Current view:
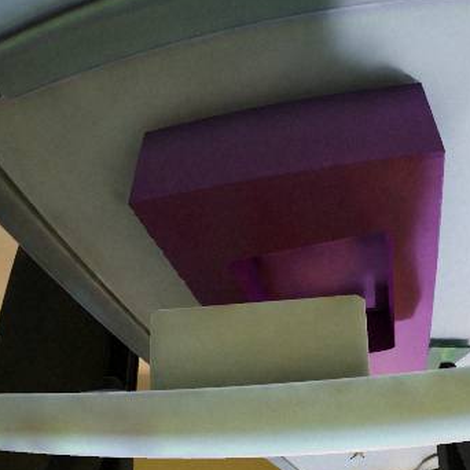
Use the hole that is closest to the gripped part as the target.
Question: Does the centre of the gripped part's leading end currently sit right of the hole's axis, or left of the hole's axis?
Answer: left
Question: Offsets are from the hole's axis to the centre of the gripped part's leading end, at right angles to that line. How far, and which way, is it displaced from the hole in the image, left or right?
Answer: 12.9 mm left
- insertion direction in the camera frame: [-0.07, -0.86, 0.51]
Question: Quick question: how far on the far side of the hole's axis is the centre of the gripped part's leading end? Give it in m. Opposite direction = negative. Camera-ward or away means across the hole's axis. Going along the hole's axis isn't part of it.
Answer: -0.0206
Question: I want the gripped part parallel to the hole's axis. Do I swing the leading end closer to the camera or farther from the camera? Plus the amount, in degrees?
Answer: farther, 12.4°
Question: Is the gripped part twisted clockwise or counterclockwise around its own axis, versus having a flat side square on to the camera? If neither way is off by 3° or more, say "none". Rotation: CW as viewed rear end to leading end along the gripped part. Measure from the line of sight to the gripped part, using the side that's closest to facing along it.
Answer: counterclockwise
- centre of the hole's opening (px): [327, 314]
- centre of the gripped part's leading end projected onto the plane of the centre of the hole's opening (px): [271, 274]
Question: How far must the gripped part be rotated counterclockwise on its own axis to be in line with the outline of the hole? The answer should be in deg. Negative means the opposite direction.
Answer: 6.8
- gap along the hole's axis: 0.0156 m
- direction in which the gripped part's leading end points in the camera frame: [-0.06, -0.95, 0.31]
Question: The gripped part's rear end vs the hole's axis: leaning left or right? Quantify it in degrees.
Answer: left, 0.2°
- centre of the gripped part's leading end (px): [272, 337]
